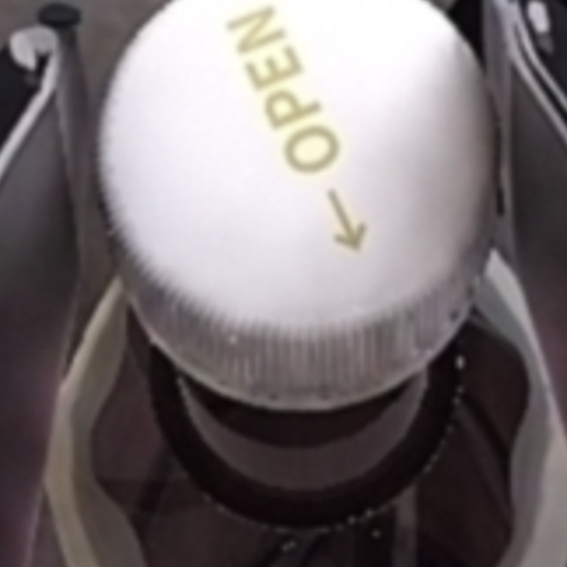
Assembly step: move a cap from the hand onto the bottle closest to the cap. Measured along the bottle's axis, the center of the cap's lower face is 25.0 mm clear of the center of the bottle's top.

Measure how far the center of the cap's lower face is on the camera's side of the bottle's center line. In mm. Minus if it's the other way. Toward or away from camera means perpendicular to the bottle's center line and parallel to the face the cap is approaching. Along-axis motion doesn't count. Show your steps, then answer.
Bottom at [302, 214], bottle at [297, 305]
Gap along the axis ≈ 25.0 mm
Pushed straight on, it lands at [315, 325]
Its miss has a component of 22.5 px closer to the camera
Scale that way ≈ 11.07 px/mm
Offset = 22.5 / 11.07 = 2.0 mm
Final answer: 2.0
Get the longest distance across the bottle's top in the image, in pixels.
272 px
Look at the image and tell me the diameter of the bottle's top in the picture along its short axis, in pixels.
262 px
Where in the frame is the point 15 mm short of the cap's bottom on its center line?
[295, 128]
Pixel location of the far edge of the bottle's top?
[281, 177]
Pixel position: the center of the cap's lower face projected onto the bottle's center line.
[281, 192]
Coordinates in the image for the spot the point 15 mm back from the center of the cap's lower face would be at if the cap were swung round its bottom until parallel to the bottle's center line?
[292, 130]
